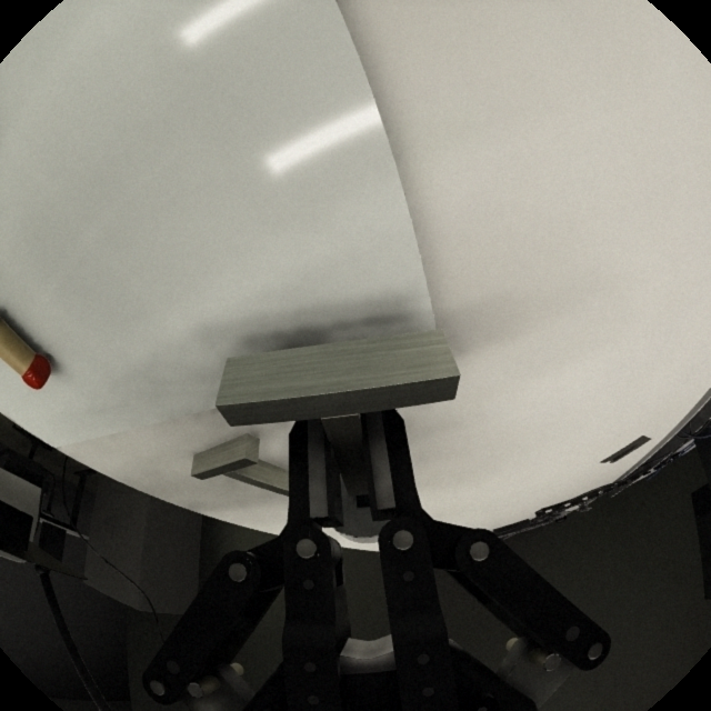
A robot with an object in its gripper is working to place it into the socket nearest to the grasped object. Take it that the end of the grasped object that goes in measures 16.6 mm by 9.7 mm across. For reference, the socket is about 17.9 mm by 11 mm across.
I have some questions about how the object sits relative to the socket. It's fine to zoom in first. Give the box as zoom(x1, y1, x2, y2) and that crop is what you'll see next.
zoom(270, 370, 440, 540)
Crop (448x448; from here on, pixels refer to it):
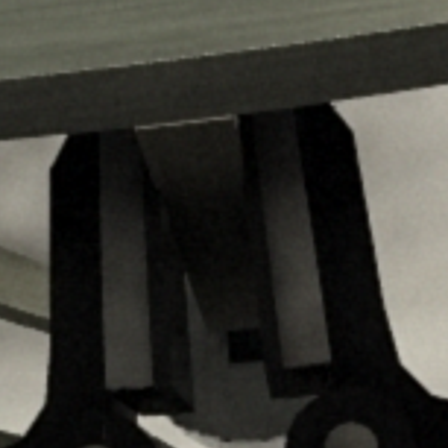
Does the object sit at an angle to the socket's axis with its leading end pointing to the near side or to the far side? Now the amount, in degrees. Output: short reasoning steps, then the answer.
Leading end at (234, 283)
50 mm back along its center line: (192, 109)
If it were straight, that would be at (191, 141)
The difference has a component of 30.9 px to the far side
At about 7.94 px/mm, that's 30.9 / 7.94 = 3.9 mm
Its back end leans asin(3.9 / 50) = 4° that way, so its leading end points to the near side
Answer: 4 degrees to the near side
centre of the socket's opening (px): (246, 315)
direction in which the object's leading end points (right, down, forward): [0.10, 0.70, 0.71]
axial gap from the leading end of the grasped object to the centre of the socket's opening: 22.2 mm
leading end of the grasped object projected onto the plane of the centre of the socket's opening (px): (245, 319)
